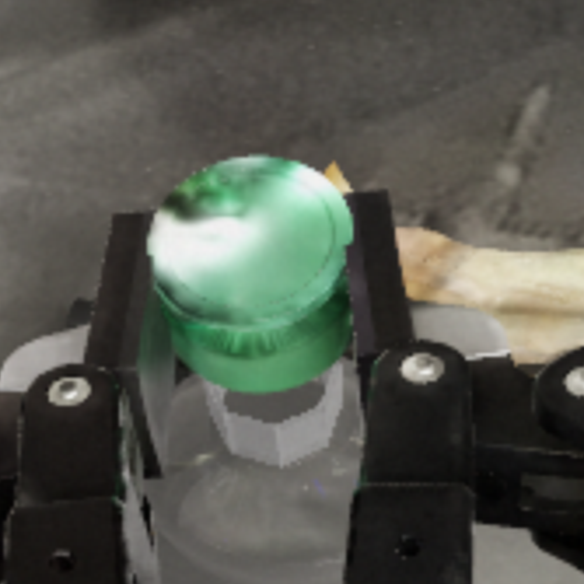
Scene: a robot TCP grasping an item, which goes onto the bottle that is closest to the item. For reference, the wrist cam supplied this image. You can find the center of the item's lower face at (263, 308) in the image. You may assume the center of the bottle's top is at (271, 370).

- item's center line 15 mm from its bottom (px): (251, 254)
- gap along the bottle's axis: 33 mm
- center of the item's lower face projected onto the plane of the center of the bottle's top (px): (273, 399)
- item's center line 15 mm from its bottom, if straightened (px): (257, 255)
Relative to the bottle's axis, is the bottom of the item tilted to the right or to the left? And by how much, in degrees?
right, 3°
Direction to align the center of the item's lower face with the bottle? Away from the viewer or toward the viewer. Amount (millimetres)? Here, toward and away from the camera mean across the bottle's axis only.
away, 6 mm
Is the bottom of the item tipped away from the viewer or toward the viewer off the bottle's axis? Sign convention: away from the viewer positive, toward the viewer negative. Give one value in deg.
-1
